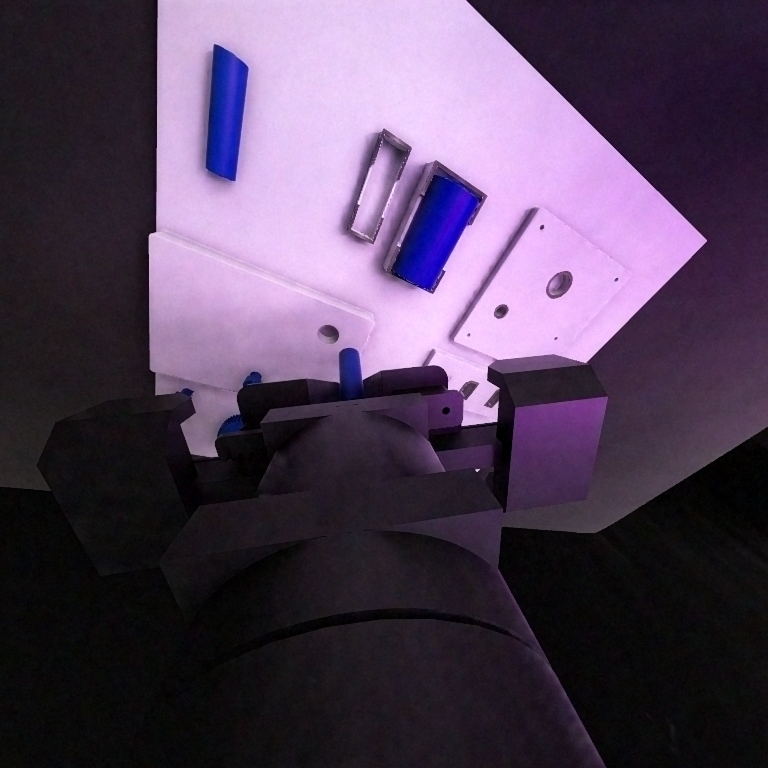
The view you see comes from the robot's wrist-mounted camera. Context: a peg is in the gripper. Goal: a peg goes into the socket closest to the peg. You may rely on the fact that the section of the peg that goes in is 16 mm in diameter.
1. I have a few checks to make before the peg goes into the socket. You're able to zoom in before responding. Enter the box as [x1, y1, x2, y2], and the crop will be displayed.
[300, 320, 410, 430]
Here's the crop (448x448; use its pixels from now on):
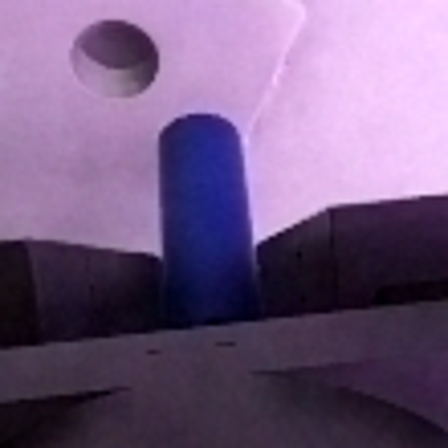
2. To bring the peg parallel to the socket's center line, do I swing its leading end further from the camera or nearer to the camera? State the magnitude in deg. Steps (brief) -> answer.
If it were straight, the peg would be seen about 30° from end-on
It's seen about 42° from end-on
Its rear end leans 42 - 30 = 12° further from the camera, so its leading end points nearer to the camera
Final answer: Further, 12°
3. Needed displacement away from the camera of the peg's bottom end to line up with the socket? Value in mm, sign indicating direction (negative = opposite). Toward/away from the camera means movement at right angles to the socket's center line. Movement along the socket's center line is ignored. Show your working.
Leading end at (199, 144), socket at (114, 61)
Gap along the axis ≈ 18.8 mm
Pushed straight in, it lands at (197, 97)
Its miss has a component of 32.9 px further from the camera
Scale that way ≈ 4.57 px/mm
Offset = 32.9 / 4.57 = 7.2 mm
Final answer: -7.2
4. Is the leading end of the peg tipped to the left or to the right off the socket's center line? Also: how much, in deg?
Left, 2°
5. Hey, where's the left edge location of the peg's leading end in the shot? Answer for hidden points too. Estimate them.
(156, 143)
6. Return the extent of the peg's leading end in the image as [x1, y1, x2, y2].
[157, 111, 242, 174]
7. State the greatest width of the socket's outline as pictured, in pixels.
88 px
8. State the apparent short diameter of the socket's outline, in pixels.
78 px
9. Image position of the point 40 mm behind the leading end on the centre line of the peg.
(212, 307)
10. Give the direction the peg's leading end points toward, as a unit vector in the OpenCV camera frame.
[-0.14, -0.74, 0.66]
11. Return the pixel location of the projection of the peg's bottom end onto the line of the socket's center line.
(110, 106)
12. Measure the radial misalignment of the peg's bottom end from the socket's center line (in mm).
17.8 mm
